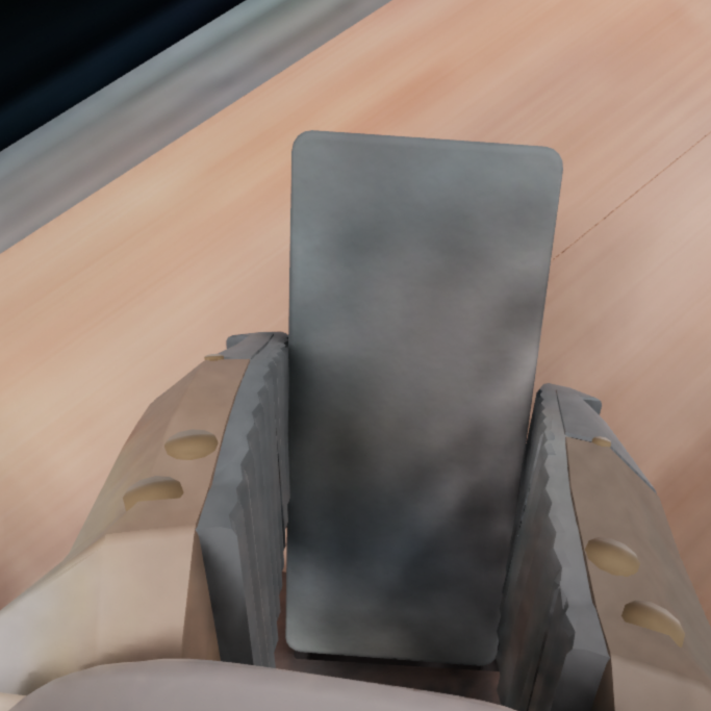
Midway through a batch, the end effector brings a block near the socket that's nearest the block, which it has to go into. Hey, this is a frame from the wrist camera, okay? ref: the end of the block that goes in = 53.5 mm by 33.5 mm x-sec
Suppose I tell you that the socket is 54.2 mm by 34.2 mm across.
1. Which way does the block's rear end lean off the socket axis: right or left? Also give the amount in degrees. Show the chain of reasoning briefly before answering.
Leading end at (392, 619)
50 mm back along its center line: (405, 452)
If it were straight, that would be at (405, 445)
The difference has a component of 0.9 px right
At about 3.94 px/mm, that's 0.9 / 3.94 = 0.2 mm
Its rear end leans asin(0.2 / 50) = 0° that way
=> 0 degrees

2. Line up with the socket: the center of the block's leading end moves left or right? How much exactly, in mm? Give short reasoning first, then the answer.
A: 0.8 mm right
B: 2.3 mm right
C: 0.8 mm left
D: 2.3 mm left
Leading end at (392, 619), socket at (400, 625)
Gap along the axis ≈ 2.2 mm
Pushed straight in, it lands at (391, 626)
Its miss has a component of 8.2 px left
Scale that way ≈ 3.63 px/mm
Offset = 8.2 / 3.63 = 2.3 mm
=> B

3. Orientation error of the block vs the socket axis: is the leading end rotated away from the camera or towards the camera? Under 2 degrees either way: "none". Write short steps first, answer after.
If it were straight, the block would be seen about 58° from end-on
It's seen about 53° from end-on
Its rear end leans 58 - 53 = 5° towards the camera, so its leading end points away from the camera
=> Away
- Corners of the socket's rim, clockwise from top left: (310, 587), (489, 598), (507, 672), (292, 658)
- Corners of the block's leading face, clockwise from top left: (309, 576), (480, 590), (492, 670), (287, 654)
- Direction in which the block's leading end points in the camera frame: [-0.07, 0.95, 0.31]
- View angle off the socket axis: 57 degrees
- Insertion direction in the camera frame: [-0.07, 0.97, 0.23]
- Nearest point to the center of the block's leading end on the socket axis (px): (400, 618)
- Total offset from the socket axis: 2.3 mm
